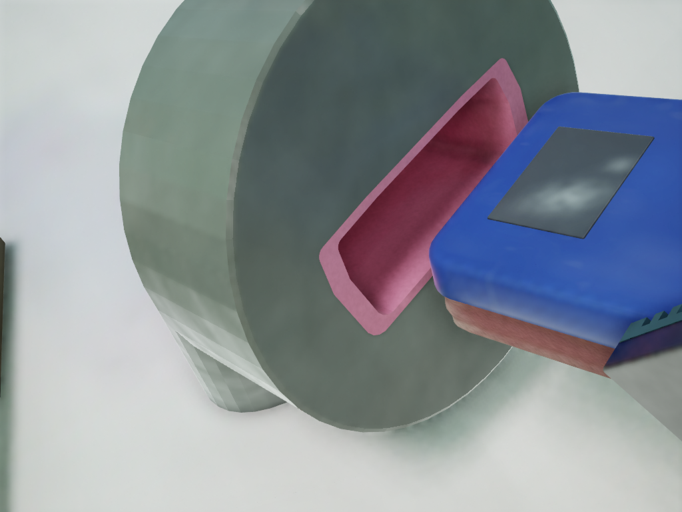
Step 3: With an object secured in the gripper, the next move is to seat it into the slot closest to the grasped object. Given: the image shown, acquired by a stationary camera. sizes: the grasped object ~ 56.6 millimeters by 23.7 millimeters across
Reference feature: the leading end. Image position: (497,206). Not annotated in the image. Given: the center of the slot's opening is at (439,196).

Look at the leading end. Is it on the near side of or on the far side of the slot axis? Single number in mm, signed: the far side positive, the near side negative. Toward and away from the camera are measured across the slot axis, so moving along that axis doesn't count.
+6.9
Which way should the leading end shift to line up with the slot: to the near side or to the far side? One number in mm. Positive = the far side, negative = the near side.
-6.9
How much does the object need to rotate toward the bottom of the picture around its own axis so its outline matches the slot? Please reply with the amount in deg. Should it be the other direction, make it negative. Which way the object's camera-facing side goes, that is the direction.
+1.3
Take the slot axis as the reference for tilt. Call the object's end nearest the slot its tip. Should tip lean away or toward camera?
away
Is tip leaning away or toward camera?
toward
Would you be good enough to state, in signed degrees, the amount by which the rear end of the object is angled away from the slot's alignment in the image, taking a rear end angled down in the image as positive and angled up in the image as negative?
-1.9°
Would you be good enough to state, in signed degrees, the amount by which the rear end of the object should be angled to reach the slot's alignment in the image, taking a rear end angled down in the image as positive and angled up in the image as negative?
+1.9°
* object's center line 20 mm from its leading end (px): (582,222)
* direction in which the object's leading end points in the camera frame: [-0.70, -0.20, 0.68]
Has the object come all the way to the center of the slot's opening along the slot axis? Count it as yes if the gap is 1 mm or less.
no
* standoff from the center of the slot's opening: 10.8 mm
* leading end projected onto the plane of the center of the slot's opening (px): (459,197)
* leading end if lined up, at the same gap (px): (477,205)
